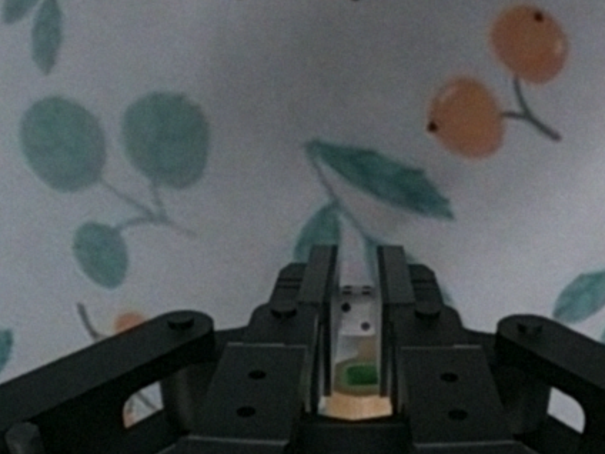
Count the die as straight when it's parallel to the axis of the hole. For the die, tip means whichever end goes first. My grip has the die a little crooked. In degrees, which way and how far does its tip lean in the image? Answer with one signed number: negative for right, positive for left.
5°
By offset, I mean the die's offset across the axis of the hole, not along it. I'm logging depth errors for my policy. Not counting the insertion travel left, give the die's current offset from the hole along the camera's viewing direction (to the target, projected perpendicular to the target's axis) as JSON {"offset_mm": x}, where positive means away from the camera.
{"offset_mm": -4.7}
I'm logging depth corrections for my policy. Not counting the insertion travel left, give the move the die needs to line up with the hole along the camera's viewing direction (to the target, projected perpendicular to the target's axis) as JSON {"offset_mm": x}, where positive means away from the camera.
{"offset_mm": 4.7}
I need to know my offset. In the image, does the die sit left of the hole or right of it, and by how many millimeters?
Left of it, 1.8 mm
